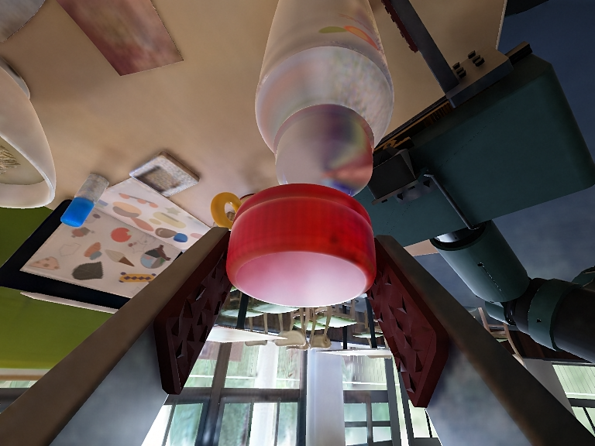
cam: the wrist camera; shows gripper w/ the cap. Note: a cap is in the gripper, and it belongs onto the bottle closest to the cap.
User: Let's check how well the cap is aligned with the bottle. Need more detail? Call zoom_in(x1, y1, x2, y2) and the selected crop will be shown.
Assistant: zoom_in(200, 40, 470, 310)
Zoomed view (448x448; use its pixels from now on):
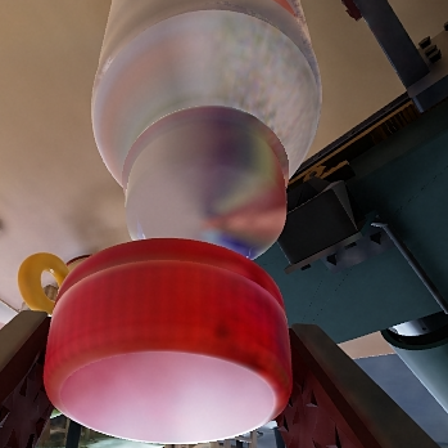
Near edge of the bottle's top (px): [208, 156]
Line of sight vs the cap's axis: 54°
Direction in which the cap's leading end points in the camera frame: [0.04, -0.79, 0.62]
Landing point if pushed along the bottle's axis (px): [173, 217]
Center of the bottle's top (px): [204, 224]
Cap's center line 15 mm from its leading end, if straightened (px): [165, 397]

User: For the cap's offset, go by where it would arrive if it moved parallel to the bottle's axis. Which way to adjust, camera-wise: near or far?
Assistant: Far.

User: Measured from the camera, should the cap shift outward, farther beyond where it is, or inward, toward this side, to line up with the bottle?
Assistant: Outward
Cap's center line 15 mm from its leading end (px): [166, 393]

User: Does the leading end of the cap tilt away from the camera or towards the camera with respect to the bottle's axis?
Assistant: Away

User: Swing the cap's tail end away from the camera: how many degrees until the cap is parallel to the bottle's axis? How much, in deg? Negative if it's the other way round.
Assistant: 6
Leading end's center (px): [169, 318]
